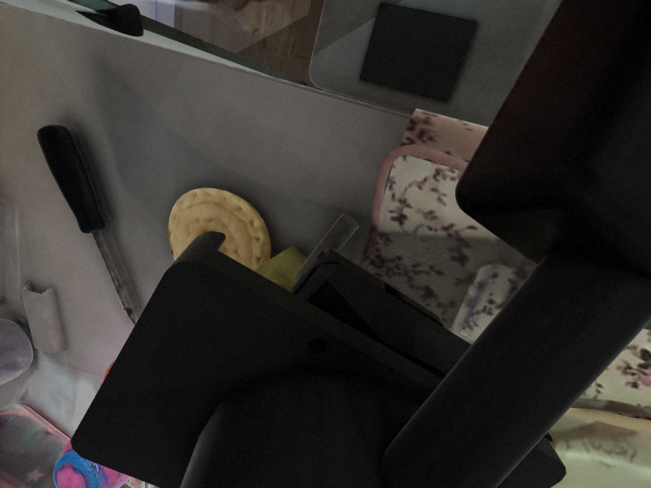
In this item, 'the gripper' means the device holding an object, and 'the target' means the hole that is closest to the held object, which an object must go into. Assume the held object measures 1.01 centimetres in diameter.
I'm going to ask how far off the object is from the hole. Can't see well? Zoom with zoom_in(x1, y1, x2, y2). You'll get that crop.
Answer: zoom_in(230, 220, 330, 320)
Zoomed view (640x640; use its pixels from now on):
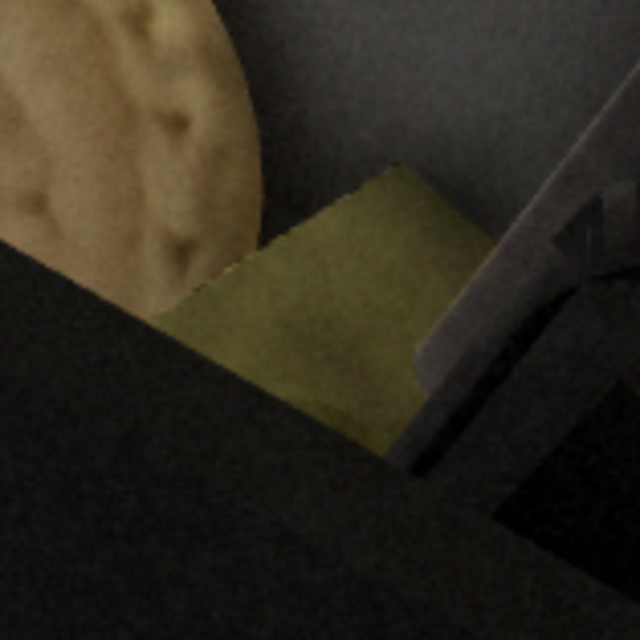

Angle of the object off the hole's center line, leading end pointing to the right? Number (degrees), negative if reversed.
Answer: 1

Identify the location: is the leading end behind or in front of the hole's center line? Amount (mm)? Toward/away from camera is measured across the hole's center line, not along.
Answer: Behind, 8.1 mm

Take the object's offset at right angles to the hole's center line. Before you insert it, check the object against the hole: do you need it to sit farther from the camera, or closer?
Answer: Closer

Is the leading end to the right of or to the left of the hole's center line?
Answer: Right

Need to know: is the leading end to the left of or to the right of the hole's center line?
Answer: Right

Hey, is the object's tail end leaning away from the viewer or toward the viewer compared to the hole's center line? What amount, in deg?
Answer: Away, 1°

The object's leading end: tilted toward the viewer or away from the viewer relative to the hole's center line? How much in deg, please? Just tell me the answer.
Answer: Toward, 1°
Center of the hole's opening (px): (335, 469)
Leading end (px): (455, 399)
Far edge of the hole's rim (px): (370, 428)
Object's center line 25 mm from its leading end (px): (625, 185)
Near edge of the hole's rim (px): (299, 513)
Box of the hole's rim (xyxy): [253, 399, 415, 542]
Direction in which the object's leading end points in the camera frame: [-0.57, 0.72, 0.40]
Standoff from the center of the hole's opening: 7.3 mm
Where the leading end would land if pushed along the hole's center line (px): (408, 455)
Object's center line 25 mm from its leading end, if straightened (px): (627, 189)
